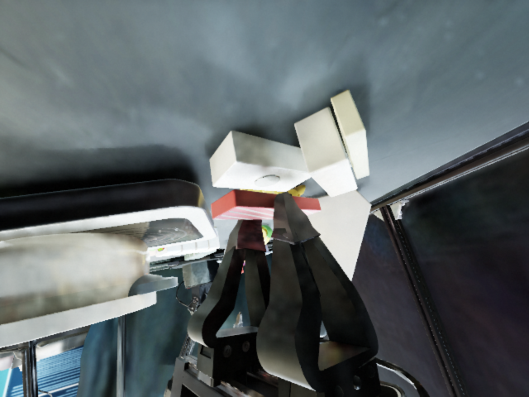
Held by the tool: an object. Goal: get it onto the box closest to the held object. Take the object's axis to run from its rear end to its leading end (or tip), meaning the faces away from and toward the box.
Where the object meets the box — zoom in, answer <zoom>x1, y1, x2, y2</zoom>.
<zoom>170, 90, 340, 260</zoom>
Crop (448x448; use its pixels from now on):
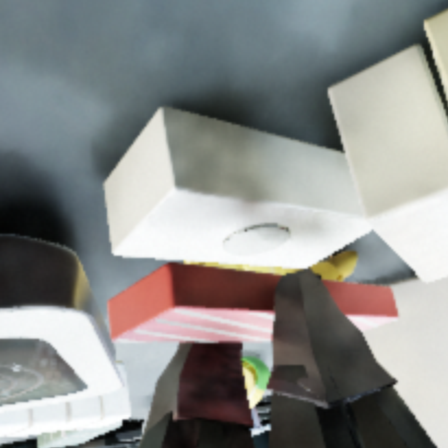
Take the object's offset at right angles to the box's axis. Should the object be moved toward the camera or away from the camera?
away from the camera
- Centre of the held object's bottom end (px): [267, 292]
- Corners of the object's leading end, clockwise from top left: [104, 301], [168, 259], [393, 286], [326, 312]
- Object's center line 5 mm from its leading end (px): [271, 312]
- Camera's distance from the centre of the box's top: 14.7 cm
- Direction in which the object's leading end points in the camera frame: [-0.17, -0.94, 0.28]
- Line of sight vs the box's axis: 68 degrees
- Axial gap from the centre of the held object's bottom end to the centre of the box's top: 17.7 mm
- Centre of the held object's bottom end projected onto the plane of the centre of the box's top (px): [253, 228]
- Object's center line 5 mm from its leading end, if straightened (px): [271, 312]
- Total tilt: 2 degrees
